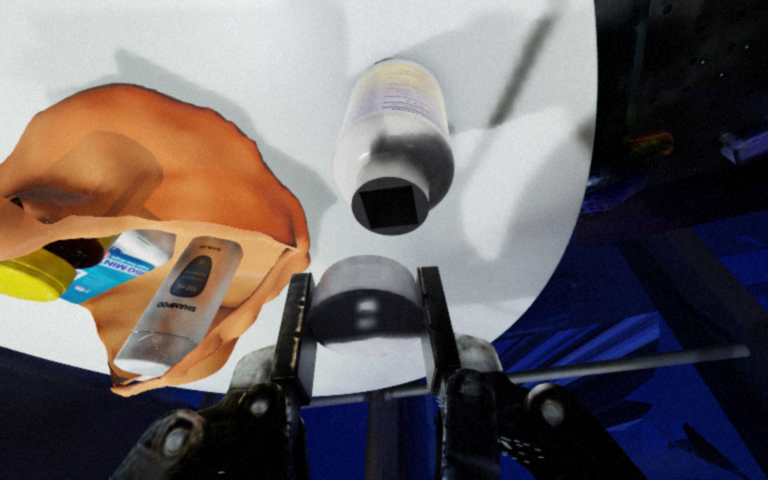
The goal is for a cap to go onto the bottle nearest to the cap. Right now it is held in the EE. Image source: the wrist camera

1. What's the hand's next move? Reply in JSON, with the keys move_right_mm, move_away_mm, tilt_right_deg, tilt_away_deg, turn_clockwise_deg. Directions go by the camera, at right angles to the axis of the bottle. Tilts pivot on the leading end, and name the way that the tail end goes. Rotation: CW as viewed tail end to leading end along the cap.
{"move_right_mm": 5.7, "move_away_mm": -14.2, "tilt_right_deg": -4, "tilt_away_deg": 8, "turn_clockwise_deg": 0}
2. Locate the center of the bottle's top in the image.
(389, 209)
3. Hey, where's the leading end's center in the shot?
(368, 290)
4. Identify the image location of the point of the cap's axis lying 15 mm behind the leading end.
(367, 324)
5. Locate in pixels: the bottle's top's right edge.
(429, 212)
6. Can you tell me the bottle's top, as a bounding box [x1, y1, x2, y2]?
[351, 176, 429, 235]
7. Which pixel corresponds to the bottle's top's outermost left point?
(350, 205)
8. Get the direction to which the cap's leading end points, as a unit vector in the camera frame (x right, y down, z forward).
[-0.02, -0.64, 0.77]
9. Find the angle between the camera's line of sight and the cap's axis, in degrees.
49 deg
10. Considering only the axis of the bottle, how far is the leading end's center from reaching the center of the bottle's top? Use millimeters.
31 mm
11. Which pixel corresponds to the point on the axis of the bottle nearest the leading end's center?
(385, 268)
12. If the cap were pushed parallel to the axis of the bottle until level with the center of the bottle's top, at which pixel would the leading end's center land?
(374, 231)
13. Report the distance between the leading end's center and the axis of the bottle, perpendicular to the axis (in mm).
15 mm
